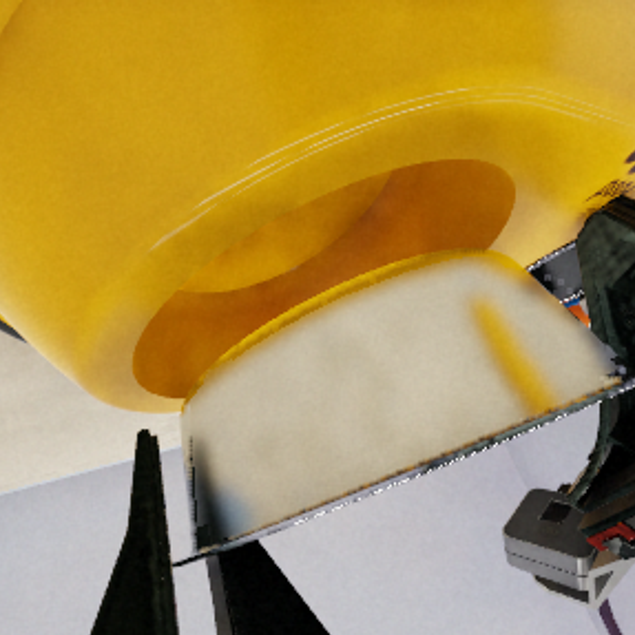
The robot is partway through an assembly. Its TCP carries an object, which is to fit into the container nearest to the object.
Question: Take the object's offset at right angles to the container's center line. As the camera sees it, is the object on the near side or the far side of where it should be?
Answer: the near side

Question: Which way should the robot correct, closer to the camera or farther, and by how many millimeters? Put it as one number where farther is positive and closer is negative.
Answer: +11 mm

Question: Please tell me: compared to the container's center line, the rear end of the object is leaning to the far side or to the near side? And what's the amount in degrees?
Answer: far side, 0.2 degrees

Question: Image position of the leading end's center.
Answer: (331, 348)

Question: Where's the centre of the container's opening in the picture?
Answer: (315, 315)

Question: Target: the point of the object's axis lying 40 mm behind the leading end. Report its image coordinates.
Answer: (386, 468)

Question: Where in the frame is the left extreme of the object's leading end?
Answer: (197, 414)

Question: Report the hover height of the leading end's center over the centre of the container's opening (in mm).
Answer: 16 mm
